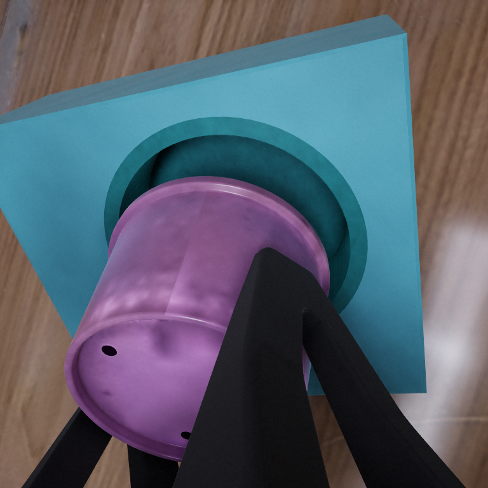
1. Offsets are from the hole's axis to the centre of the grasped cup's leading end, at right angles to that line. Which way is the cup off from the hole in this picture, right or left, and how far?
Left, 0.6 mm
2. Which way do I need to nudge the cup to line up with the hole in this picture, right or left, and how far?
Right, 0.6 mm
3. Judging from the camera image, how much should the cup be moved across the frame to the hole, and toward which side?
0.6 mm toward the right
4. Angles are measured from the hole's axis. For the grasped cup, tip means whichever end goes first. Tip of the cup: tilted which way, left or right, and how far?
3° to the left
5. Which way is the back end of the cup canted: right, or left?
It's canted right.
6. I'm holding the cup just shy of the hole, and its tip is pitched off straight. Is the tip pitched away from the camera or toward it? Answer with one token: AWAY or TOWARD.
TOWARD
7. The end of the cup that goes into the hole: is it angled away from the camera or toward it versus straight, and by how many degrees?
Toward the camera, 3°
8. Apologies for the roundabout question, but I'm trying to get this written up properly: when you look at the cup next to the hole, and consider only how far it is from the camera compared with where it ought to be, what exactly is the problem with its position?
It's too far from the camera
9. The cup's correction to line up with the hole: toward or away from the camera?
Toward
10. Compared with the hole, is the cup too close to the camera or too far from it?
Too far
